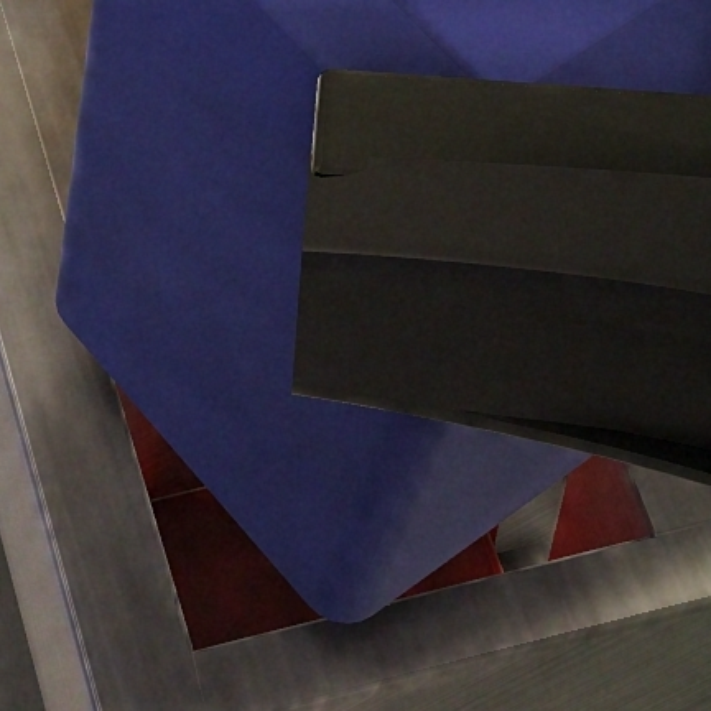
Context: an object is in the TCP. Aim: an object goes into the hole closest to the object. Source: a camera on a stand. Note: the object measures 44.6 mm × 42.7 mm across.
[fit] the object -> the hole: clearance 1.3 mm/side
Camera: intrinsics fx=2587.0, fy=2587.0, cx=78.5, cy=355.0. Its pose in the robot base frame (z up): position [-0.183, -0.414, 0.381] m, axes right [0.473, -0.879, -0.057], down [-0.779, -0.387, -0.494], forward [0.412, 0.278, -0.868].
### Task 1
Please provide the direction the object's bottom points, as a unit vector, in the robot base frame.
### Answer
[-0.06, 0.11, -0.99]
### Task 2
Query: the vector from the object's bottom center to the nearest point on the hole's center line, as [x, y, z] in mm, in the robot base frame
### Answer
[0.2, 0.2, 0.0]
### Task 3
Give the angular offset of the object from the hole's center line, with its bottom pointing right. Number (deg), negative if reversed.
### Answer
-7
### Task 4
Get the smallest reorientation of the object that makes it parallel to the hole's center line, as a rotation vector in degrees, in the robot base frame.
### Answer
[-7, -3, 0]
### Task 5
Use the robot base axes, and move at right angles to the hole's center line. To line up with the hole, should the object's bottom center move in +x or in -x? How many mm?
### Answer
+x, 0.2 mm
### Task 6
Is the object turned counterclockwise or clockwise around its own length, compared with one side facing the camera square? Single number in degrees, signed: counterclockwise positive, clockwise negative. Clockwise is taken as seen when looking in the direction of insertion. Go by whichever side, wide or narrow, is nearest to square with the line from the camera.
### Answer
-33
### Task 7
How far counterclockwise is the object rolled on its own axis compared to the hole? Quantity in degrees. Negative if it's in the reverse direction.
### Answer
24
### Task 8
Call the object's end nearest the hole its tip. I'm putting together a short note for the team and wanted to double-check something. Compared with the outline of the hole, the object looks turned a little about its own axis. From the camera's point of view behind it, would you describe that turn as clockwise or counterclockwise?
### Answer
Counterclockwise
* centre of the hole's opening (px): [351, 381]
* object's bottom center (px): [354, 347]
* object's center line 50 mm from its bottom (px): [457, 37]
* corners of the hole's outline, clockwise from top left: [72, 238], [495, 137], [653, 535], [191, 651]
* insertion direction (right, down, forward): [0.06, 0.49, 0.87]
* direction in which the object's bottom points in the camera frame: [-0.07, 0.49, 0.87]
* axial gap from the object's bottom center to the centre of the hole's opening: 7.2 mm
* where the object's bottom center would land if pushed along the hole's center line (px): [352, 383]
